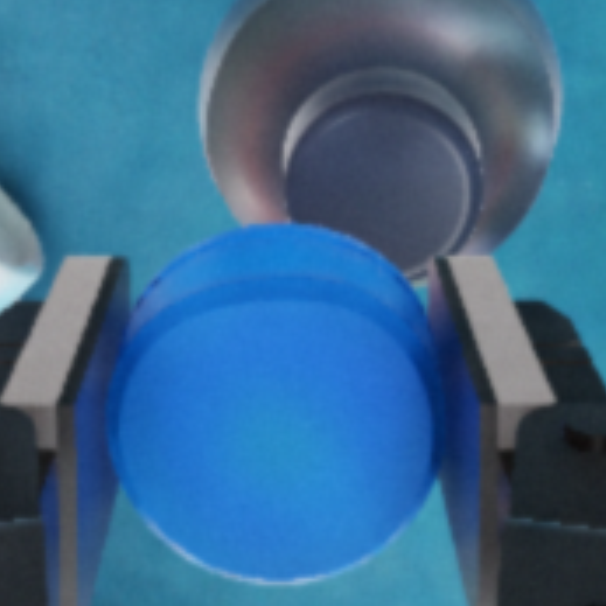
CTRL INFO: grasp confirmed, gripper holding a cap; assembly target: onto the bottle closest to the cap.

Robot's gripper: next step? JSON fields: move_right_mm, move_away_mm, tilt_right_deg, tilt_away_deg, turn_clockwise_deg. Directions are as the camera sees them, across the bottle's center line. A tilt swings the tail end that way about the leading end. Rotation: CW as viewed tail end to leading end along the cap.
{"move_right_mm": 12.7, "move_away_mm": -6.5, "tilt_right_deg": -3, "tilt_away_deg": 0, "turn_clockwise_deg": 0}
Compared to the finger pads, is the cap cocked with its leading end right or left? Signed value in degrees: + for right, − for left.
-1
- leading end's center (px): [278, 365]
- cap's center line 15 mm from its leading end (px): [279, 436]
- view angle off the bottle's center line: 18°
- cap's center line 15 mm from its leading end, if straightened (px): [270, 434]
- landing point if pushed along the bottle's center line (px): [291, 238]
